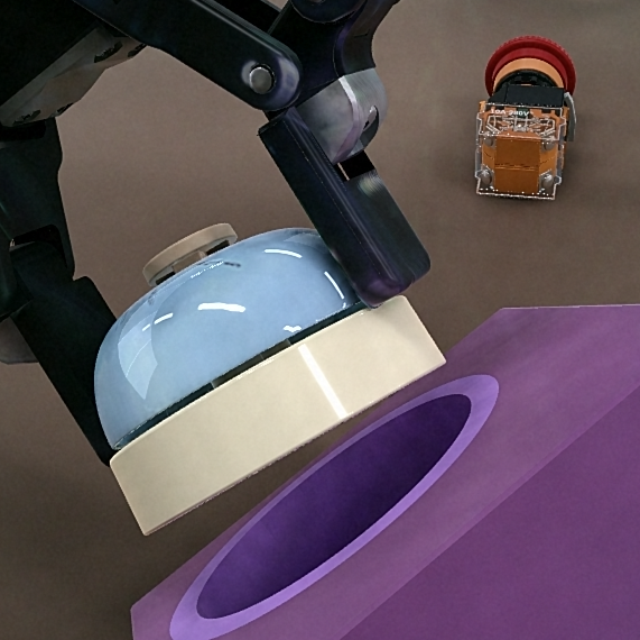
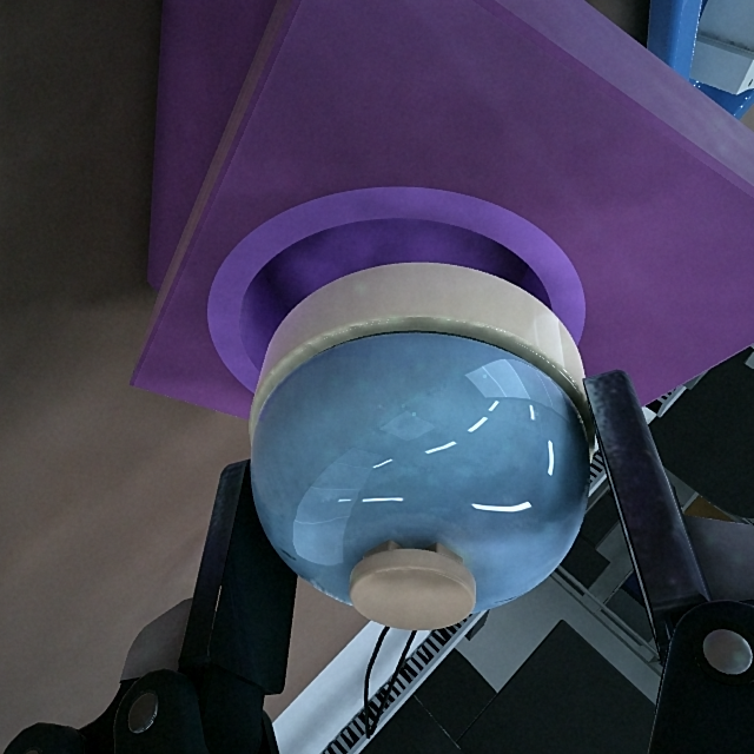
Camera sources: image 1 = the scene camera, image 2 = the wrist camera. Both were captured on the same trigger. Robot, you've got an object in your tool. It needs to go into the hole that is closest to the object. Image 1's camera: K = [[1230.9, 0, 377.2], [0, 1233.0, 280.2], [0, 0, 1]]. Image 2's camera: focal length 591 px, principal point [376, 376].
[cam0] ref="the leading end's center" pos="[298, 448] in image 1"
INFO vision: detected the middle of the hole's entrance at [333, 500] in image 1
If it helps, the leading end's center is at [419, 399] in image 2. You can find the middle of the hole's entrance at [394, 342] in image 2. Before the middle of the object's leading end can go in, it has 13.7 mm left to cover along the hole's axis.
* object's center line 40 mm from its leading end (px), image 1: [198, 270]
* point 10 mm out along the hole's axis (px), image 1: [303, 461]
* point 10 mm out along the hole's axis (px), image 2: [394, 378]
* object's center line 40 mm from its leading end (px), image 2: [412, 571]
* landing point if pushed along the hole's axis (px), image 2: [417, 349]
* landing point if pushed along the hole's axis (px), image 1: [340, 502]
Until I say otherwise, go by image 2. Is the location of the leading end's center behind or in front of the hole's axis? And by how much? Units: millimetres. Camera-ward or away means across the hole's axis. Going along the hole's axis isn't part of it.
behind, 2.8 mm
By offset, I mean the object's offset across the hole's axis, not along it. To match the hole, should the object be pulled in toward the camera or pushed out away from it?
Pulled in
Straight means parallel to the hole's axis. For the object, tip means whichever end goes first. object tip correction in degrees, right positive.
-3.2
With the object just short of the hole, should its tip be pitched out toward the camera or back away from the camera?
Out toward the camera
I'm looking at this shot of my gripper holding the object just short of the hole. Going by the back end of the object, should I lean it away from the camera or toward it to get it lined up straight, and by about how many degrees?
Away from the camera, 12.7°
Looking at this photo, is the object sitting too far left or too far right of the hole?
It's sitting too far right.
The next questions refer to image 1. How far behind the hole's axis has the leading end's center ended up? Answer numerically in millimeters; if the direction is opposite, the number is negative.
-5.8
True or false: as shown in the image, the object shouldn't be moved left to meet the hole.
False
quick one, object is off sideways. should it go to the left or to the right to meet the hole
to the left
